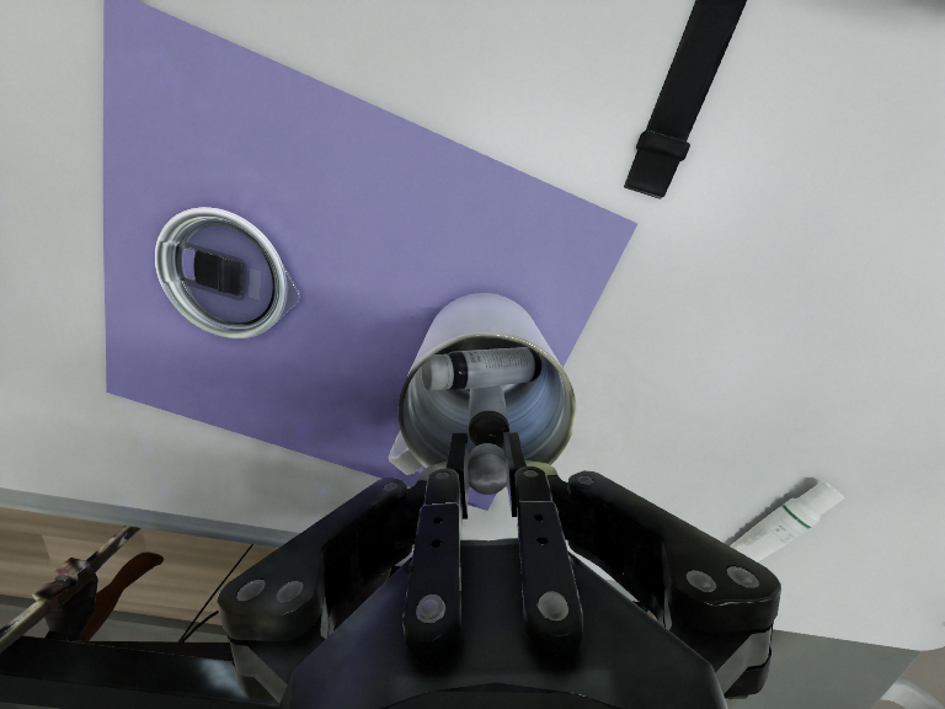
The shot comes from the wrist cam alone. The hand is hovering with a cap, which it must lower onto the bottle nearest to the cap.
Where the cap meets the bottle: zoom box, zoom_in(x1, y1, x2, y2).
zoom_in(430, 400, 560, 530)
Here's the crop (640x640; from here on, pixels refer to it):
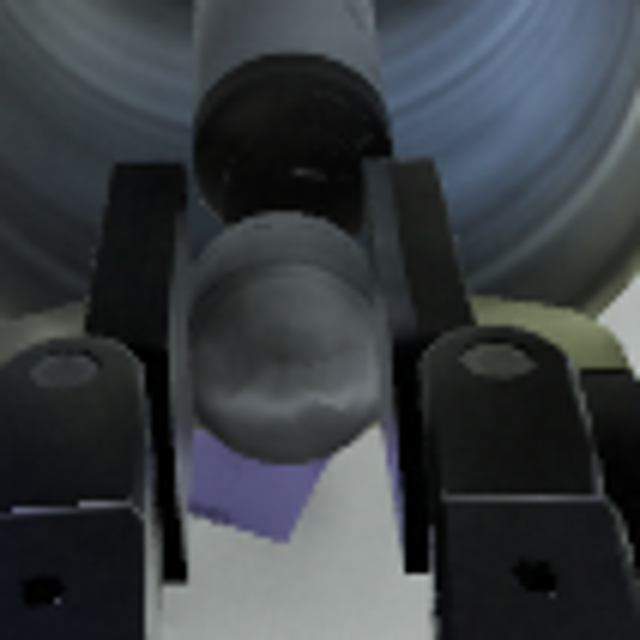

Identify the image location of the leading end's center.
(284, 309)

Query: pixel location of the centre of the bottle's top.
(295, 209)

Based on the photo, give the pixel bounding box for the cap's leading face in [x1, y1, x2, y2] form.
[183, 211, 385, 406]

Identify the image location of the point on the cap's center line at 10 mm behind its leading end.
(285, 351)

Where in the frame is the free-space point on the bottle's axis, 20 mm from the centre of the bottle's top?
(303, 326)

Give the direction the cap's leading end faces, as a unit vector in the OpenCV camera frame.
[0.03, -0.09, 1.00]

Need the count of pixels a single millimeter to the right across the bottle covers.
8.9

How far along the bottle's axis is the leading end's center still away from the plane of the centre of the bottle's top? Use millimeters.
13.7 mm

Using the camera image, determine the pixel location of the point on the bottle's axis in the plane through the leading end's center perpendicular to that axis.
(300, 286)

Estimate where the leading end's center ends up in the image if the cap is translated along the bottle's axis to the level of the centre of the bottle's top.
(280, 231)

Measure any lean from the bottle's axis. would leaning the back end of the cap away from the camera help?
yes

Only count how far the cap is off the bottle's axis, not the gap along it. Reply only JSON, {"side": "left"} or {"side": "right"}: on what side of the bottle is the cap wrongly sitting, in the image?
{"side": "left"}

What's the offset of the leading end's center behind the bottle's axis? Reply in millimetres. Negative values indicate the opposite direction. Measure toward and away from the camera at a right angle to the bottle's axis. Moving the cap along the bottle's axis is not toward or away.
2.8

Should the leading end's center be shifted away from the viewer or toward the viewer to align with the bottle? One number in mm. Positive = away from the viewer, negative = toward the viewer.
-2.8

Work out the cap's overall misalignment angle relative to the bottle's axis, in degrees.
15
